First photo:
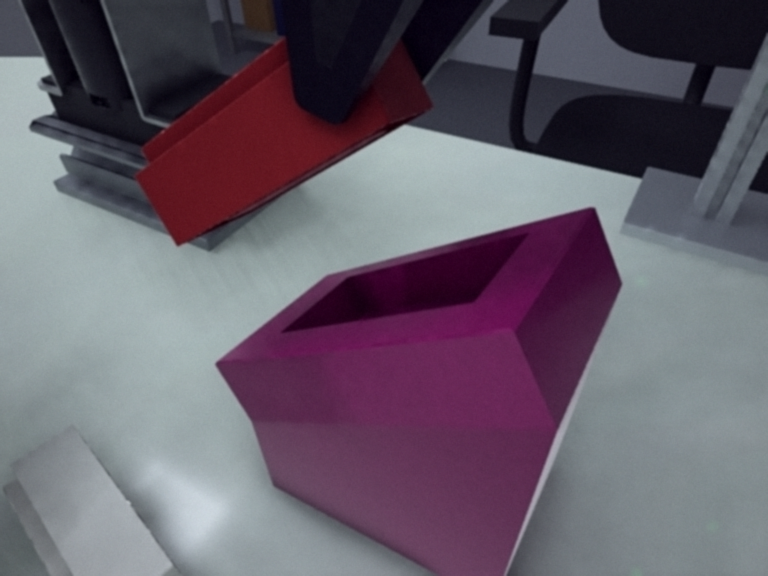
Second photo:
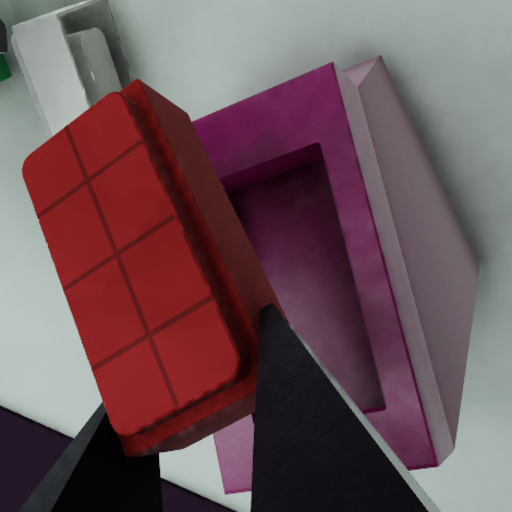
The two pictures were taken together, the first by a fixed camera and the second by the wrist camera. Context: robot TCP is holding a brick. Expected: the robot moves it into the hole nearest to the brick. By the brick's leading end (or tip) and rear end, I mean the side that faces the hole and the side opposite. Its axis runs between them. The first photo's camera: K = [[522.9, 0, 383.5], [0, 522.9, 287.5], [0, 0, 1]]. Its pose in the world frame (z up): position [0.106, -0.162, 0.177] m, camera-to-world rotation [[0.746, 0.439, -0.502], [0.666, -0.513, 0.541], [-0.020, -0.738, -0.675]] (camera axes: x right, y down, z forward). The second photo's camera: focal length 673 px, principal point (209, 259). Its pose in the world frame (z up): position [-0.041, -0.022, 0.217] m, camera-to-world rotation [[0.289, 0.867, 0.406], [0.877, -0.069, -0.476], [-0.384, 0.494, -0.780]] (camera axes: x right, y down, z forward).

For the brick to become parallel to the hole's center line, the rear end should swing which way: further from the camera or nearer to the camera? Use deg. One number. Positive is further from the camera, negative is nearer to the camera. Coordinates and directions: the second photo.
1
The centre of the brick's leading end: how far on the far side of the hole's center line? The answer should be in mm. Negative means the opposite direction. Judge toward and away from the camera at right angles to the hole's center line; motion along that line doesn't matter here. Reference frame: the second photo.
8.7
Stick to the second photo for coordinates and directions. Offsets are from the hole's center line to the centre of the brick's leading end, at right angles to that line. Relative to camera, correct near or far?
Near
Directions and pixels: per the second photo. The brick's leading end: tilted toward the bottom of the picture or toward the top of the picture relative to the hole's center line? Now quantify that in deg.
down, 5 deg
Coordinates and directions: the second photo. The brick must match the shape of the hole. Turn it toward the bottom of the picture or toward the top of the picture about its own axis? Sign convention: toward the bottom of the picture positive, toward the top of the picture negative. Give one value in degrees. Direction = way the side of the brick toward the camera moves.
15
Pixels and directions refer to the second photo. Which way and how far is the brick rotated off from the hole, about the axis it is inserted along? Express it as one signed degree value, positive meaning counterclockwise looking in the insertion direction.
+15°
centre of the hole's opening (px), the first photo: (395, 286)
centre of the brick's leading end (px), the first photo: (303, 178)
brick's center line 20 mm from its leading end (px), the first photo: (261, 100)
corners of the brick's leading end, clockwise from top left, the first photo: (176, 247), (389, 122), (435, 107), (249, 213)
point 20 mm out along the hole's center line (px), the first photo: (361, 219)
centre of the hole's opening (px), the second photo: (287, 288)
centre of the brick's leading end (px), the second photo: (183, 273)
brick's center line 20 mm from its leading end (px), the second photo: (129, 257)
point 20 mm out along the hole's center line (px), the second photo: (252, 284)
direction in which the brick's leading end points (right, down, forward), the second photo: [0.46, 0.16, 0.87]
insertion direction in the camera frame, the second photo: [0.48, 0.08, 0.87]
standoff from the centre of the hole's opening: 35.4 mm
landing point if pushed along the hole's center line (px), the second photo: (255, 281)
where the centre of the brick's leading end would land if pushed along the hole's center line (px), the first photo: (369, 303)
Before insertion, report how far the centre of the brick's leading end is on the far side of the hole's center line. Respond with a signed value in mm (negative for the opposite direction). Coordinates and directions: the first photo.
-3.0
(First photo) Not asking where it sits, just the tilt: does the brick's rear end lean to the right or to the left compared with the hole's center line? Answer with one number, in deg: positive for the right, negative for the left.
-1
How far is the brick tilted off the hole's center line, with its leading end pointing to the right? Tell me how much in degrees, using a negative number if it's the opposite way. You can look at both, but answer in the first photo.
1
